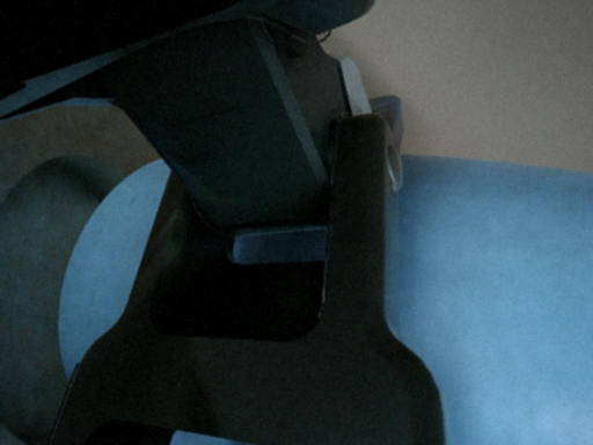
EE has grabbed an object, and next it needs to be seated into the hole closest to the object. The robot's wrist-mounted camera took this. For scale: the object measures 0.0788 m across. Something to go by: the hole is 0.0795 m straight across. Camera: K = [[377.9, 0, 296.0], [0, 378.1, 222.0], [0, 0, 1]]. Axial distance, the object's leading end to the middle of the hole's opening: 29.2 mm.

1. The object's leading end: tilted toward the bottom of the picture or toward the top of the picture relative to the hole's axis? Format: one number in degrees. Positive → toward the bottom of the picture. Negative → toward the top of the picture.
-9
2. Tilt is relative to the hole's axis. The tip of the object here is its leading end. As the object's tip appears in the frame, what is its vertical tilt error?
Tip tilted up
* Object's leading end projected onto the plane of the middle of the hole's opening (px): [105, 295]
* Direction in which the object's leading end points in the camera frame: [-0.85, -0.03, 0.52]
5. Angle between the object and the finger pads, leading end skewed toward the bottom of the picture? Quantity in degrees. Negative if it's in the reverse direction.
-4
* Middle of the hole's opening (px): [100, 291]
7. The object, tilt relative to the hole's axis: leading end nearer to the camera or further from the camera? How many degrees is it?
Further, 24°
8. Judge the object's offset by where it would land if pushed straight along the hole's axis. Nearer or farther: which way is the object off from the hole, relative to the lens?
Farther
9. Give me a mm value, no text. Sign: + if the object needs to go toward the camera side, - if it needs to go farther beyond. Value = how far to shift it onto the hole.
2.8
